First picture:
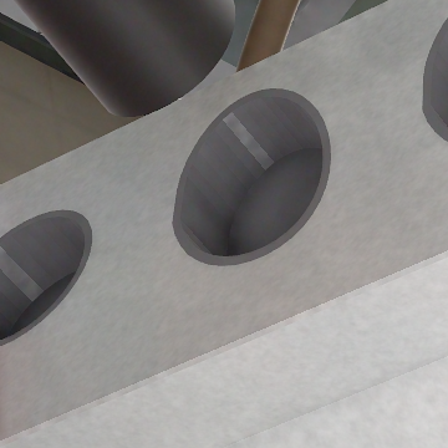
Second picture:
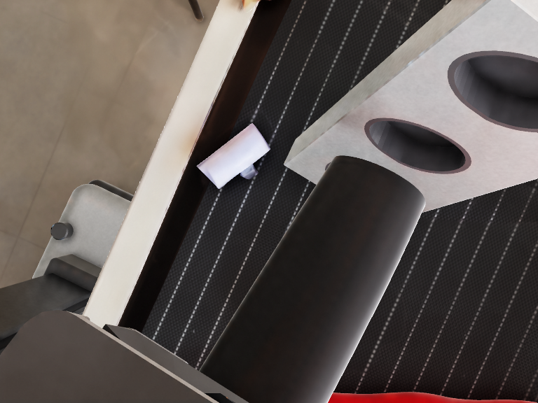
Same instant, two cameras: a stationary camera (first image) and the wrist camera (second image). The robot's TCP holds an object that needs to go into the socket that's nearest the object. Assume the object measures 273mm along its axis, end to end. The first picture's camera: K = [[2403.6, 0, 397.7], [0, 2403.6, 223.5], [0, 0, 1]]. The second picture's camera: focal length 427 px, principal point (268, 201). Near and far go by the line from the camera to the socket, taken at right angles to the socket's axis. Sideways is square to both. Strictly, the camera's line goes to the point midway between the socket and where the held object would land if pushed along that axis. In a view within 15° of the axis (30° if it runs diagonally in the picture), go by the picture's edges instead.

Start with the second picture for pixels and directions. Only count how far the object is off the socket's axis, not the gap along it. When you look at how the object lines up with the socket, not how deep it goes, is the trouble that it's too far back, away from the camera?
No
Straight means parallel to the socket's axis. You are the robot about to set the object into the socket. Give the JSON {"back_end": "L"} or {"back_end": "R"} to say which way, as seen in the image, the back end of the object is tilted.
{"back_end": "L"}
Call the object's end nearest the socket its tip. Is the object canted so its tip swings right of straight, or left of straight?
Right
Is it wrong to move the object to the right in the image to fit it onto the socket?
No
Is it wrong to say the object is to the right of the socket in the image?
Yes
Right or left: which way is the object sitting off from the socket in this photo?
left
